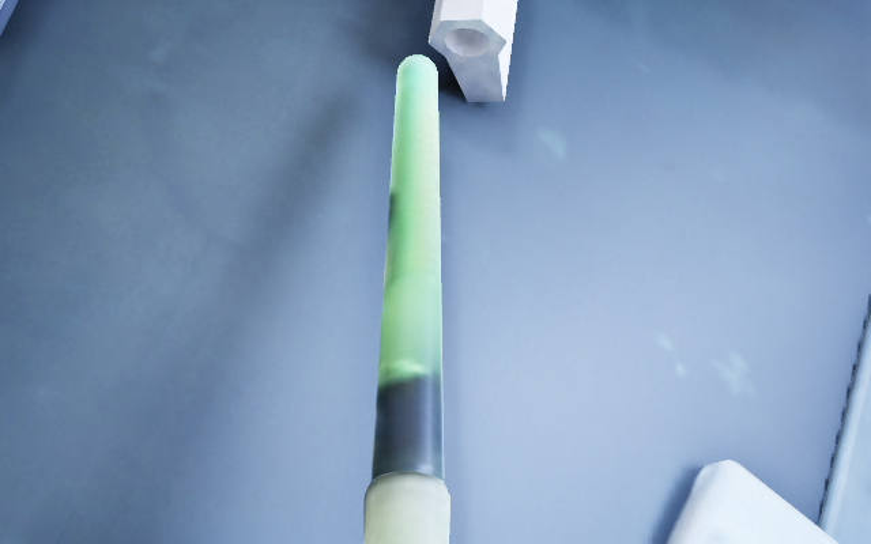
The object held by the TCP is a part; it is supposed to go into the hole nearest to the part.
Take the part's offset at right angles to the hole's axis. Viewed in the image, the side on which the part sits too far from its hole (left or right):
Left

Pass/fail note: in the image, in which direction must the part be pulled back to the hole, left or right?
Right

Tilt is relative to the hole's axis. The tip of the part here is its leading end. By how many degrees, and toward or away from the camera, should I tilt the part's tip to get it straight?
17 degrees, toward the camera.

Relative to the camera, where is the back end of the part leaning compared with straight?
Toward the camera

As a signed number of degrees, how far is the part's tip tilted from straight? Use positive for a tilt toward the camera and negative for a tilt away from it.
-17°

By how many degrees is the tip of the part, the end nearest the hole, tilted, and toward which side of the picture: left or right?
6° to the left

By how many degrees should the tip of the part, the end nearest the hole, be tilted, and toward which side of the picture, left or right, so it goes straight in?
6° to the right
